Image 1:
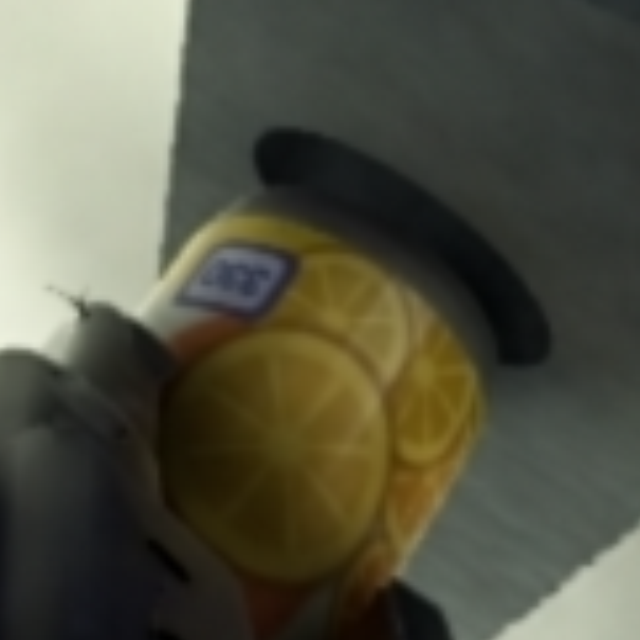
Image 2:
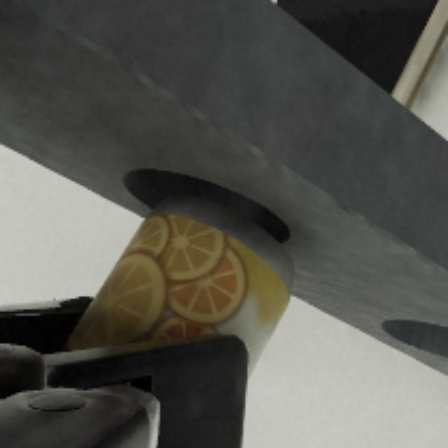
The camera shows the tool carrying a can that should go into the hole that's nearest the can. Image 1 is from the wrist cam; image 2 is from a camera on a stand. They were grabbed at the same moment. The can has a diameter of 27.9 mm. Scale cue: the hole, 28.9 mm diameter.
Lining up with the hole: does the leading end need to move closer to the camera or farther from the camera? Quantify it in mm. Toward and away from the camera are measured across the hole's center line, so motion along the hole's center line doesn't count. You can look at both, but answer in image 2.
Closer, 4.0 mm
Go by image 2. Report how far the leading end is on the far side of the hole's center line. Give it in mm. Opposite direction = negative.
4.0
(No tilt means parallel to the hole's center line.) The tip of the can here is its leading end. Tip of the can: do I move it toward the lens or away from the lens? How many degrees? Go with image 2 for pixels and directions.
Toward the lens, 10.0°
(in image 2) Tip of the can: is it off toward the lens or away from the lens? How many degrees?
Away from the lens, 10.0°
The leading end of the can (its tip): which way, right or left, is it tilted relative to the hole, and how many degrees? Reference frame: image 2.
Right, 10.3°
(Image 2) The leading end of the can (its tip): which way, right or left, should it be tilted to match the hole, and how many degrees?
Left, 10.3°
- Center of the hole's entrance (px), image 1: [397, 250]
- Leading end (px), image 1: [357, 302]
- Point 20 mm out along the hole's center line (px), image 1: [251, 453]
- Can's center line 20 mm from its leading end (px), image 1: [230, 491]
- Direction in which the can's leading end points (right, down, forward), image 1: [0.50, -0.57, 0.65]
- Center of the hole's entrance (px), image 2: [206, 209]
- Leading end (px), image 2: [227, 244]
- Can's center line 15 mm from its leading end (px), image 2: [184, 318]
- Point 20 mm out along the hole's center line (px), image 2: [166, 323]
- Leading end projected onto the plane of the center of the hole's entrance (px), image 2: [233, 225]
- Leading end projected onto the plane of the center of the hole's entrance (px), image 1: [380, 269]
